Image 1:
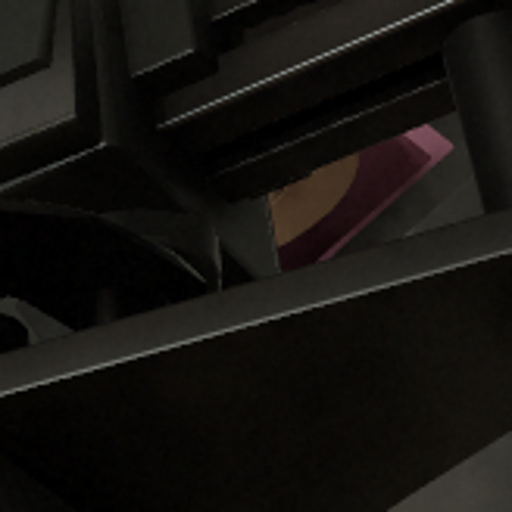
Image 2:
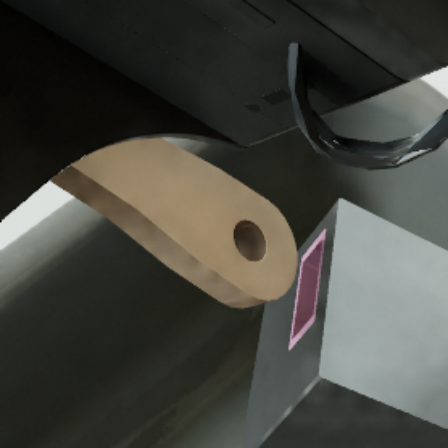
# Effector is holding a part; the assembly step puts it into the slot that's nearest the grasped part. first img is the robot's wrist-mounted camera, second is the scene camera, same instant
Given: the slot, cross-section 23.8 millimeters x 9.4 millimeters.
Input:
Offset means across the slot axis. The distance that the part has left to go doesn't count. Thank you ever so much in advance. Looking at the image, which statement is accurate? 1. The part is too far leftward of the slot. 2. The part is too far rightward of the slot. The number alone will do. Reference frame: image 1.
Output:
1
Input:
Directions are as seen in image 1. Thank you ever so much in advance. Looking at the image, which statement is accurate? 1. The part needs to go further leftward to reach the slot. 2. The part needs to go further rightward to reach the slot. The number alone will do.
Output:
2
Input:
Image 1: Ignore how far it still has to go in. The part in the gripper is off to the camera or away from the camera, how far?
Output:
To the camera, 3 mm.
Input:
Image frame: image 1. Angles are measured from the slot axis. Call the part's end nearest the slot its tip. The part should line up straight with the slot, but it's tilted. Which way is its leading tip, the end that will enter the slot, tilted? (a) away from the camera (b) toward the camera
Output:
a
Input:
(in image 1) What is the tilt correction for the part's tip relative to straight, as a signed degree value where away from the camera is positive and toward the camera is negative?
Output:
-21°
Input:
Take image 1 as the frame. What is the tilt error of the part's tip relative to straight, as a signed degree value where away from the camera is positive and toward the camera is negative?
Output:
+21°
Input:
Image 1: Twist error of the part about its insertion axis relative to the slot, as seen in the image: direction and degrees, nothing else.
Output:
clockwise 16°
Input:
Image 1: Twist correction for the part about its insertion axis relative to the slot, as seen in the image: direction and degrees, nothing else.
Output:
counterclockwise 16°
